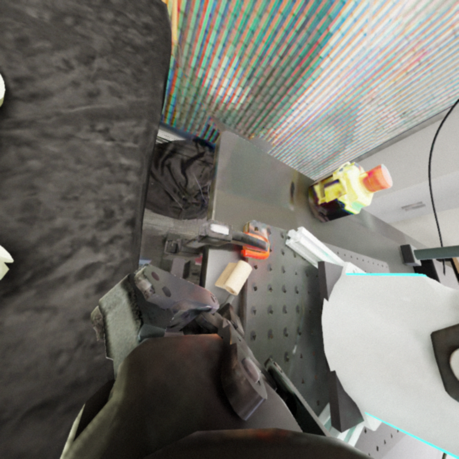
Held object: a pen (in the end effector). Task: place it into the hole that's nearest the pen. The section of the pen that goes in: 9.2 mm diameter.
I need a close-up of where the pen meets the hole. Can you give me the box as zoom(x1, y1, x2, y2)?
zoom(180, 230, 280, 330)
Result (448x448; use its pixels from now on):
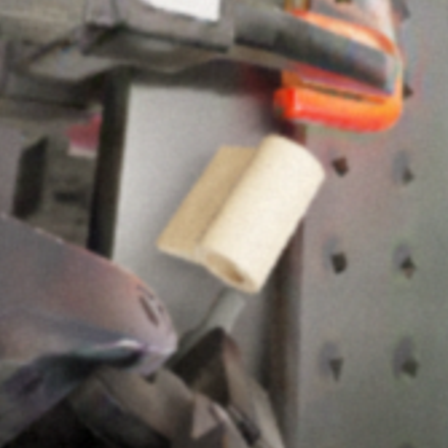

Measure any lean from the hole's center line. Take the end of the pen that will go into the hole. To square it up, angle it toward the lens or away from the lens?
Toward the lens

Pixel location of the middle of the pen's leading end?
(232,295)

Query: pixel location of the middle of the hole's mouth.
(225,269)

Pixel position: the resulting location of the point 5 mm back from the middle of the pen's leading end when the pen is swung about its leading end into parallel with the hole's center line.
(220,315)

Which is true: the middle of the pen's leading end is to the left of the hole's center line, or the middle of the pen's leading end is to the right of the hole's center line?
Right

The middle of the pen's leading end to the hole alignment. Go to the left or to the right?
Left

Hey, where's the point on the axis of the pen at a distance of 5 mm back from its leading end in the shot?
(221,315)

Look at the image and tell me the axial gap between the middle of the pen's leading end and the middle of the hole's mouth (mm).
4.3 mm

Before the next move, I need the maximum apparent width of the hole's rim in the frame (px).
45 px

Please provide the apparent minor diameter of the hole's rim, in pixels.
12 px

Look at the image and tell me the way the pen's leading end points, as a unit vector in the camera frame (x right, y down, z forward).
[0.50, -0.61, 0.61]

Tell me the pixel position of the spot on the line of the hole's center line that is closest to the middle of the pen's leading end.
(214,285)

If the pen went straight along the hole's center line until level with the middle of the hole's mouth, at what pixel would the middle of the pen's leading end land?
(242,278)
